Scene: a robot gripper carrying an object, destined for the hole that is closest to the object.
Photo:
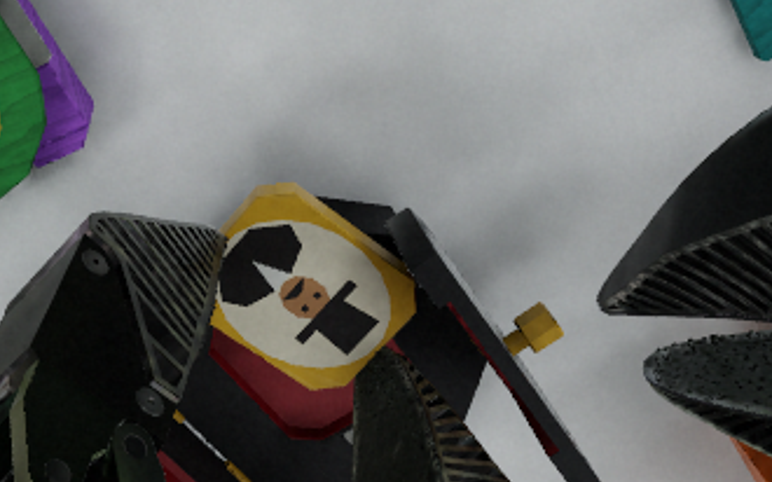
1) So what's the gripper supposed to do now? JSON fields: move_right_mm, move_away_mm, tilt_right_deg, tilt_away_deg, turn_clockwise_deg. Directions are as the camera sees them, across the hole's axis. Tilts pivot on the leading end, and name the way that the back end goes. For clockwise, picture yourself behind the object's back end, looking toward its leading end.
{"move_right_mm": 0.0, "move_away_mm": 29.4, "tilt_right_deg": 2, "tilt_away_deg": 8, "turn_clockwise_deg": 17}
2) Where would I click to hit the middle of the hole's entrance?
(314, 362)
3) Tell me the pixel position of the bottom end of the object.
(301, 281)
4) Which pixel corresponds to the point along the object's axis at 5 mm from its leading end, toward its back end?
(302, 292)
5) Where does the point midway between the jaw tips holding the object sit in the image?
(298, 279)
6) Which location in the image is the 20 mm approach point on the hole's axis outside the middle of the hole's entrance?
(323, 419)
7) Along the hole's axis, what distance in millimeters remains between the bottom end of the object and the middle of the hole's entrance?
4.3 mm
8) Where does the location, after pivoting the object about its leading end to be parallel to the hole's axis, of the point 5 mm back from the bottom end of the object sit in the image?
(303, 294)
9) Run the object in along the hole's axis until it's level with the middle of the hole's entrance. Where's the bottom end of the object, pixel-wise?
(300, 271)
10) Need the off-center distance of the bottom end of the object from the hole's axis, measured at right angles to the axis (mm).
29.4 mm
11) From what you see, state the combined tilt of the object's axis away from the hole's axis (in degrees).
7.9 deg
